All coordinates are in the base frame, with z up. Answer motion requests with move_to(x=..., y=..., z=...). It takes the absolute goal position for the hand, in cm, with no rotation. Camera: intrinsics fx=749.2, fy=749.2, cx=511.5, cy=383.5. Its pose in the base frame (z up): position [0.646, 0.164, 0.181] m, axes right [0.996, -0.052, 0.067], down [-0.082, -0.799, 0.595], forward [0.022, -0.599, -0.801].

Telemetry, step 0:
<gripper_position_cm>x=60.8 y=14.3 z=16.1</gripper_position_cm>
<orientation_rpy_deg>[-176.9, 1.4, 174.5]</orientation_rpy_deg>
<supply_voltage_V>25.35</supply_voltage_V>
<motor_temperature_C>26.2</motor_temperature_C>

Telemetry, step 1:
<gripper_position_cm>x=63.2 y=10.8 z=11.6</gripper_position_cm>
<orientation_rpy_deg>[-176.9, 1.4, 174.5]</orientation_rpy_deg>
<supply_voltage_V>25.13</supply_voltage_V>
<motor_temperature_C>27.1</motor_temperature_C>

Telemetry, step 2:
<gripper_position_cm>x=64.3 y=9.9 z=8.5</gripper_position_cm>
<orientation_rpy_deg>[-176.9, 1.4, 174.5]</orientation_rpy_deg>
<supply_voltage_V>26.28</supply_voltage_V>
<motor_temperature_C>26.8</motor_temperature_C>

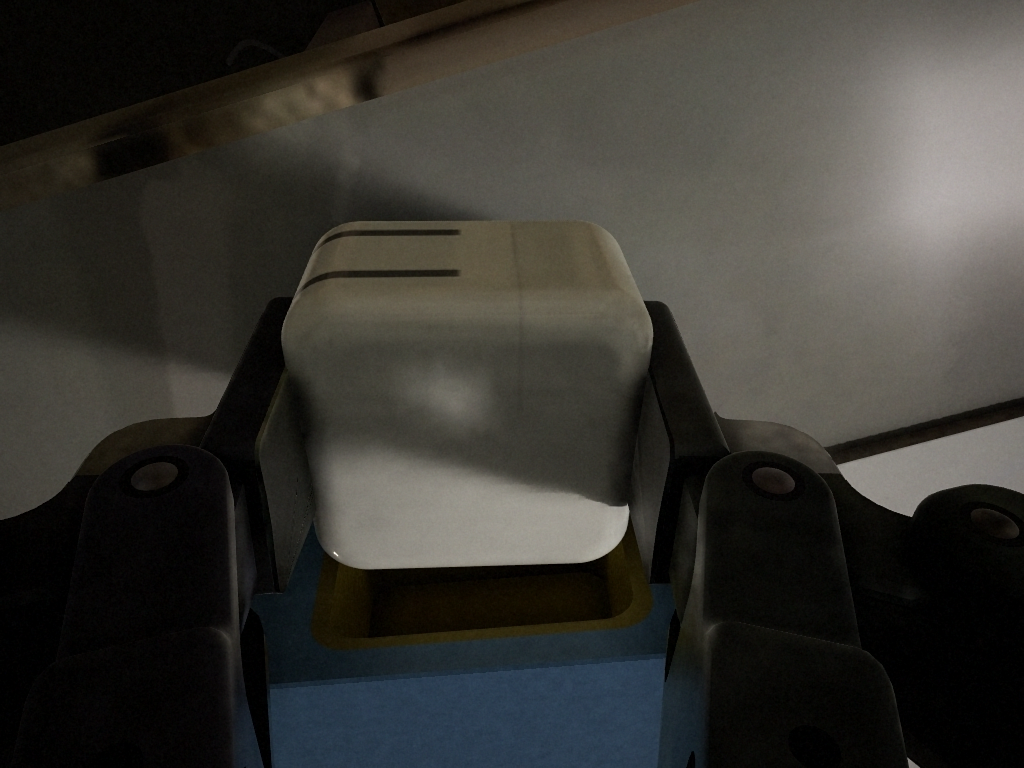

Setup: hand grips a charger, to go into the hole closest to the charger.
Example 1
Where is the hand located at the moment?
x=64.3 y=9.9 z=8.5
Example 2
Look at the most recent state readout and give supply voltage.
26.28 V
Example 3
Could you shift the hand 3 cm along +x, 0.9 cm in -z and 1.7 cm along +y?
move_to(x=67.3, y=11.6, z=7.6)
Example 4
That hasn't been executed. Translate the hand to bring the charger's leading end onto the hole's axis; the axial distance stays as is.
move_to(x=64.3, y=9.9, z=8.5)
